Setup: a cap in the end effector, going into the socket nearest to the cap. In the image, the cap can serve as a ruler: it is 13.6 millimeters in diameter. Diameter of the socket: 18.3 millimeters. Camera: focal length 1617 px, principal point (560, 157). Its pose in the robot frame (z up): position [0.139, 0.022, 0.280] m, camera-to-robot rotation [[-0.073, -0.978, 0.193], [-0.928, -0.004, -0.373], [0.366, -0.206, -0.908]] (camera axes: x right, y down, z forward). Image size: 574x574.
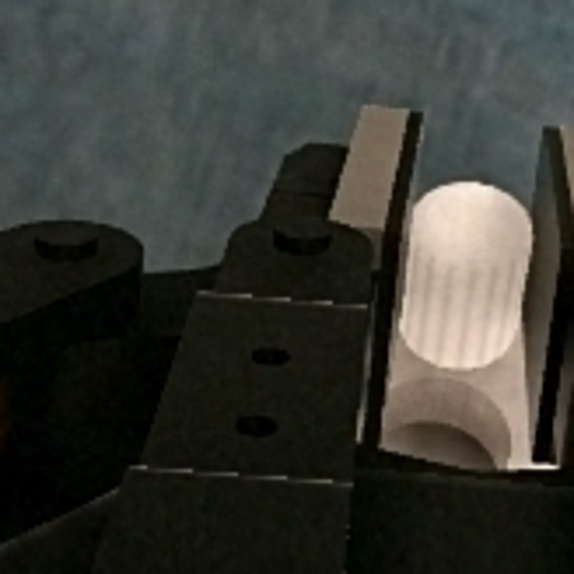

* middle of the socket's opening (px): (437, 440)
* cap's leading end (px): (456, 329)
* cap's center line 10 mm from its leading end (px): (465, 271)
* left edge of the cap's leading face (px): (398, 320)
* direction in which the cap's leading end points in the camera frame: [-0.14, 0.72, 0.68]
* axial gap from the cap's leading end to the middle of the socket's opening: 19 mm
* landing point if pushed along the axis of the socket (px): (440, 414)

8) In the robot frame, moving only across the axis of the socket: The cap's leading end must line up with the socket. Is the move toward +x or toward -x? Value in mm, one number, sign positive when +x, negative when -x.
-3

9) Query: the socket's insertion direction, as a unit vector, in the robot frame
[-0.47, -0.14, -0.87]

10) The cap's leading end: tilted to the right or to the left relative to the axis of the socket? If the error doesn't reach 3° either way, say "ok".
ok

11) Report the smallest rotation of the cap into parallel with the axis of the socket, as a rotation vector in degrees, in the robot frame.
[0, -7, 1]

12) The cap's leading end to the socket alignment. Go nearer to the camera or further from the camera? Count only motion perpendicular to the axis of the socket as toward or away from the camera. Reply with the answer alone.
nearer

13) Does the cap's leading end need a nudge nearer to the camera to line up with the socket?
yes

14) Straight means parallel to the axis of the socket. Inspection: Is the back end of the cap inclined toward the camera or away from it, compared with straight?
The back end is inclined 6.7° away from the camera.

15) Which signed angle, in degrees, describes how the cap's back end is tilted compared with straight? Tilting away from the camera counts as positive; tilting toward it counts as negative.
+6.7°

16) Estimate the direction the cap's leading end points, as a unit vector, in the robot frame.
[-0.57, -0.13, -0.81]
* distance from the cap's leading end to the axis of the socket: 4 mm
